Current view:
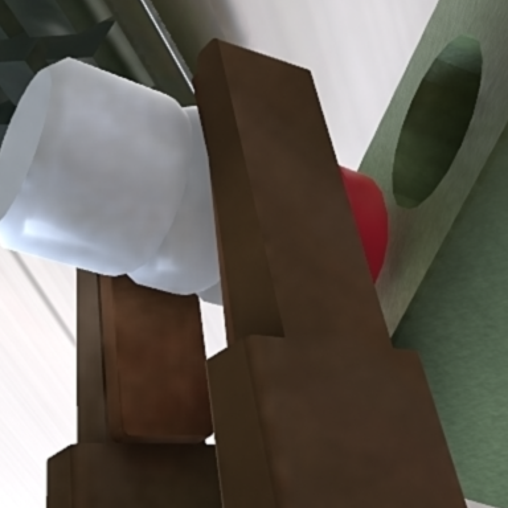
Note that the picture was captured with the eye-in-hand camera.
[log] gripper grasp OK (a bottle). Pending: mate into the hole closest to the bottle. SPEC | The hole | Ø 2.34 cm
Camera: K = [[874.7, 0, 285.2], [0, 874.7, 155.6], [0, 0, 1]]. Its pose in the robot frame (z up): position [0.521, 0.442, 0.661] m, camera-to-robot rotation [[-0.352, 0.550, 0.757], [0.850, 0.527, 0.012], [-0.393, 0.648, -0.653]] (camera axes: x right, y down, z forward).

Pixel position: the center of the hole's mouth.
(433, 121)
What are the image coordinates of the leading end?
(342, 251)
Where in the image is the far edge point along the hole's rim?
(404, 118)
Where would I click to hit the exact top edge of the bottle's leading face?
(370, 176)
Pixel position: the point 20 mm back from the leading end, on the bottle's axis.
(210, 208)
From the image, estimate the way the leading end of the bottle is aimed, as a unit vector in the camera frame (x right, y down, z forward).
[0.83, 0.31, 0.46]
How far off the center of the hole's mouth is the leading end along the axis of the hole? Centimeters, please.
0.4 cm
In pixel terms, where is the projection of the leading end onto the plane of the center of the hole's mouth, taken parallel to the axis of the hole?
(369, 260)
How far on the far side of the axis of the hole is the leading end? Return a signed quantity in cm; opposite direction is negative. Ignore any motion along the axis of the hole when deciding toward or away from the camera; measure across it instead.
0.5
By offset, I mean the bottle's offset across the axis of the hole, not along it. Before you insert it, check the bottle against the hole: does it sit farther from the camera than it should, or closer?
Farther
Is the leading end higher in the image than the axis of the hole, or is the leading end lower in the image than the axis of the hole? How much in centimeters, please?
2.0 cm lower
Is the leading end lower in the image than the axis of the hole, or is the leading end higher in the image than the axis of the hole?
Lower
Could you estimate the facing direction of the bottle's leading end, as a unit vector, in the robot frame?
[0.23, 0.87, -0.43]
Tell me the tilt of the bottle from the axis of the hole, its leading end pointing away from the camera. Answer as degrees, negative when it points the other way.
16.6
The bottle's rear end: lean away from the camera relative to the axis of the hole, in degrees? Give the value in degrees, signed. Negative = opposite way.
-16.6
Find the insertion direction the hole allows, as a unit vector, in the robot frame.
[0.00, 0.96, -0.28]
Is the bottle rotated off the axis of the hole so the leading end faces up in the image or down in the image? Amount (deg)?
1.0° down
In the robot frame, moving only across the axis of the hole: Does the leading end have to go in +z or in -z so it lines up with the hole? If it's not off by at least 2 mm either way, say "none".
-z
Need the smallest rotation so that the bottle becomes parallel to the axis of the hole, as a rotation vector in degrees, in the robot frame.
[10, 4, 13]
